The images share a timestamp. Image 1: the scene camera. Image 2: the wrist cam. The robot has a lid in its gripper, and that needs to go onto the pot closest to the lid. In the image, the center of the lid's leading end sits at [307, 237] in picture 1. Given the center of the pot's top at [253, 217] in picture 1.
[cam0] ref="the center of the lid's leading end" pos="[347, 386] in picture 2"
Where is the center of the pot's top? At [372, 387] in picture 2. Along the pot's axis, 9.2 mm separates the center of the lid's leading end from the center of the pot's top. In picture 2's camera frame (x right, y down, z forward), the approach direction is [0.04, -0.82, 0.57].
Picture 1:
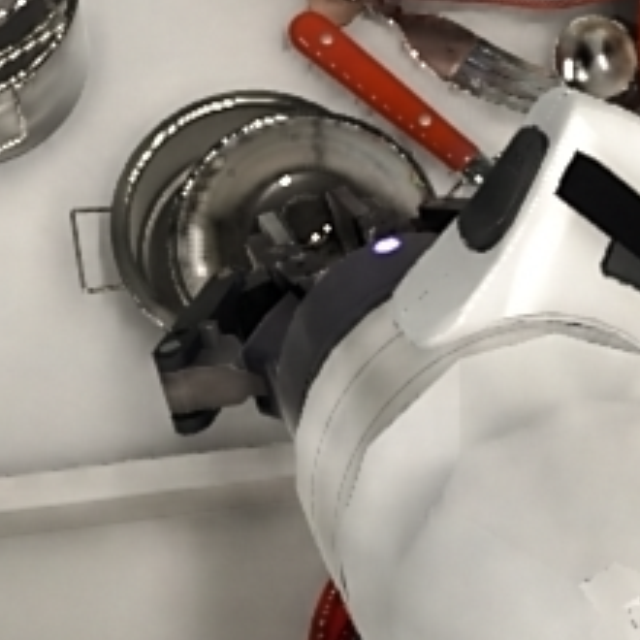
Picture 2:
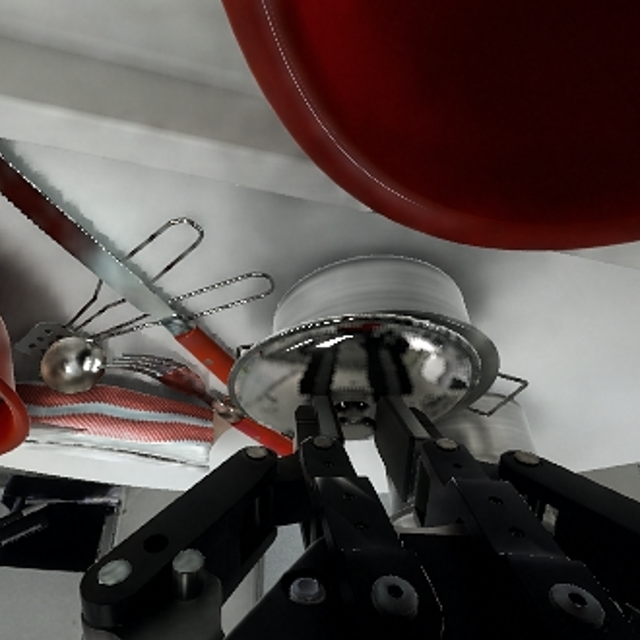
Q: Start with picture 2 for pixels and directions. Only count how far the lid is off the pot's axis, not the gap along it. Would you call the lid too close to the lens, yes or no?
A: Yes
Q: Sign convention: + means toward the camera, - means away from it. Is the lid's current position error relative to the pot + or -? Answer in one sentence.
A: The error is +.
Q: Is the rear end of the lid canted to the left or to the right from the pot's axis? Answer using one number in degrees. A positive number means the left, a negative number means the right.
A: 0
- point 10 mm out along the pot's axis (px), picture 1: [252, 207]
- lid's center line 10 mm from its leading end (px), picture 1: [307, 227]
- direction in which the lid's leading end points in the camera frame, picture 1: [-0.05, 0.44, 0.90]
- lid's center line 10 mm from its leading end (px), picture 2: [350, 409]
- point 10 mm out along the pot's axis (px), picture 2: [375, 408]
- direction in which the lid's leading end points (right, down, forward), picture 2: [0.03, -0.83, 0.56]
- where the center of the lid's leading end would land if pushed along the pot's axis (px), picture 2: [345, 366]
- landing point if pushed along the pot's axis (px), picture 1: [306, 246]
